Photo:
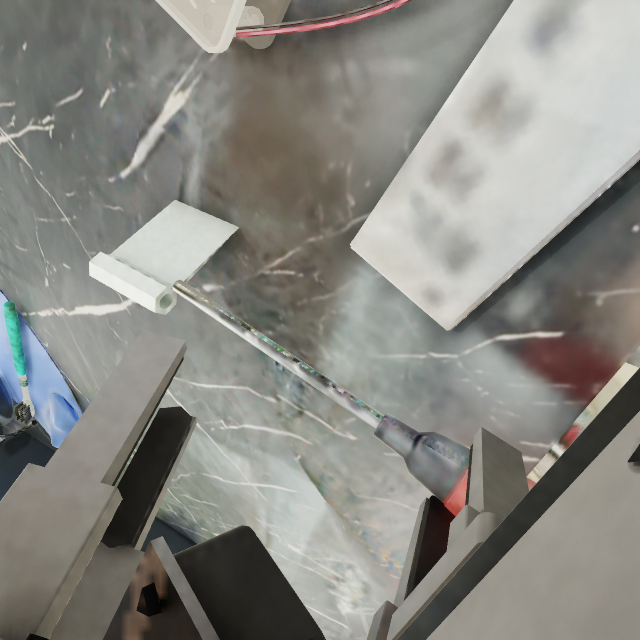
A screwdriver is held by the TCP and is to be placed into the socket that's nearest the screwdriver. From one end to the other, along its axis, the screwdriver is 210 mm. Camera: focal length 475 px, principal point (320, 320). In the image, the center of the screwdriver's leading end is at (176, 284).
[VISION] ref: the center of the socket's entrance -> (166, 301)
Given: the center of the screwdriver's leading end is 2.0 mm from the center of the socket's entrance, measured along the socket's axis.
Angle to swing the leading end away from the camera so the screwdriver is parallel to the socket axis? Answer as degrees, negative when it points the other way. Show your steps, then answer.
If it were straight, the screwdriver would be seen about 51° from end-on
It's seen about 54° from end-on
Its back end leans 54 - 51 = 3° further from the camera, so its leading end points nearer to the camera
=> 3

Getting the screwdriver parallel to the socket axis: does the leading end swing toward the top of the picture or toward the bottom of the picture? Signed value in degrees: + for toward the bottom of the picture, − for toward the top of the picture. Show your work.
Leading end at (176, 284)
50 mm back along its center line: (271, 350)
If it were straight, that would be at (275, 336)
The difference has a component of 14.5 px toward the bottom of the picture
At about 2.76 px/mm, that's 14.5 / 2.76 = 5.3 mm
Its back end leans asin(5.3 / 50) = 6° that way, so its leading end points toward the top of the picture
=> 6
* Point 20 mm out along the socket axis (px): (202, 321)
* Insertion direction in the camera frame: [-0.83, -0.40, 0.38]
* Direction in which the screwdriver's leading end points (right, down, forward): [-0.79, -0.51, 0.33]
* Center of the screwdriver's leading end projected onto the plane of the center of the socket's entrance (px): (173, 282)
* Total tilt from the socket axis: 7°
